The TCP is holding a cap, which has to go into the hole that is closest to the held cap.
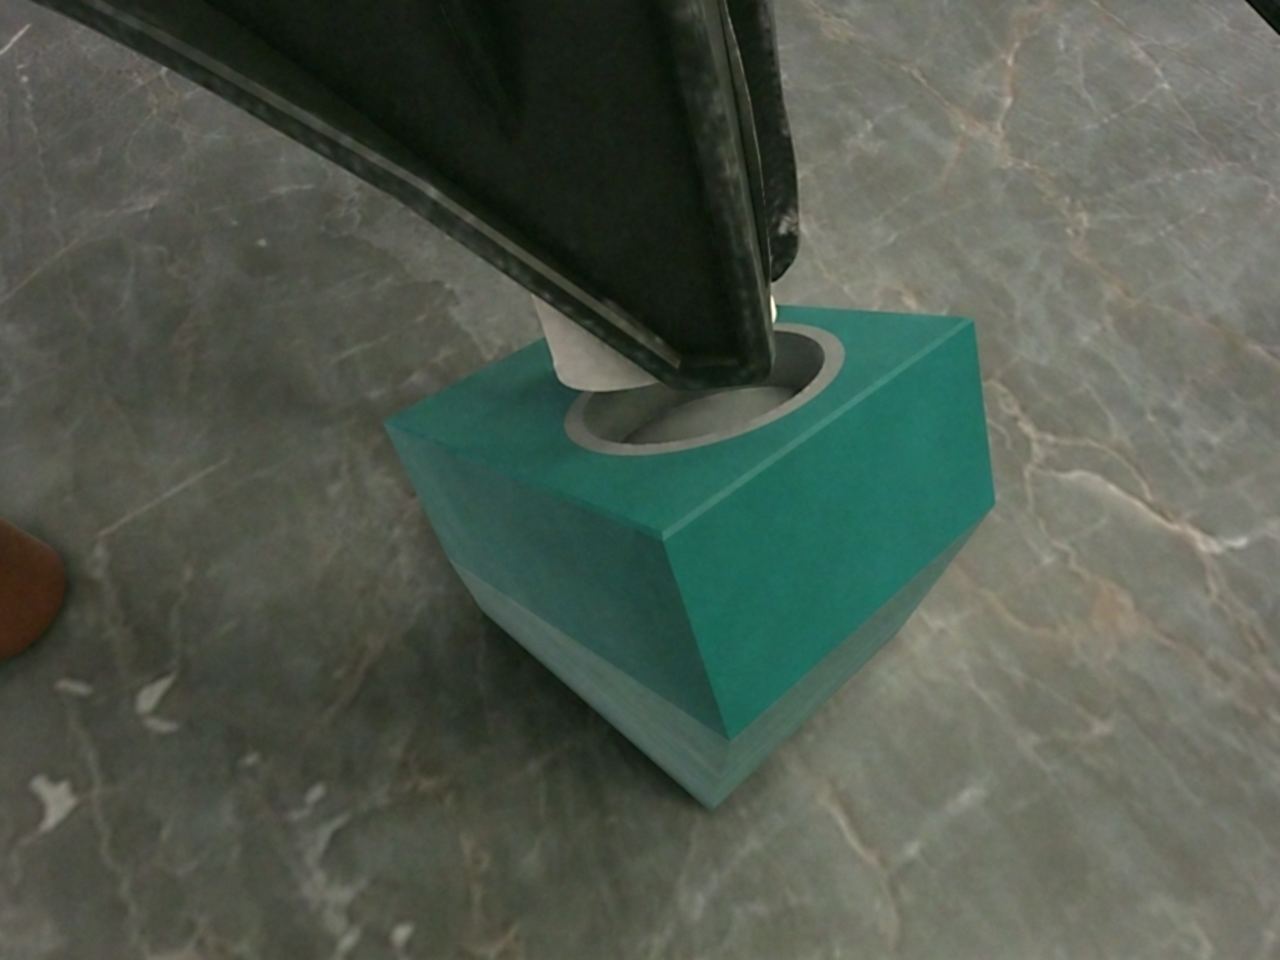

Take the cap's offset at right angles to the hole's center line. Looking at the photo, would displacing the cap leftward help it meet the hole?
No

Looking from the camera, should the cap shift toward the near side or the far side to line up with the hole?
Near side

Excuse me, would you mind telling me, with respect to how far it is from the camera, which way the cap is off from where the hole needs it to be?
Too far from the camera

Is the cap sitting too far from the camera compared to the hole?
Yes
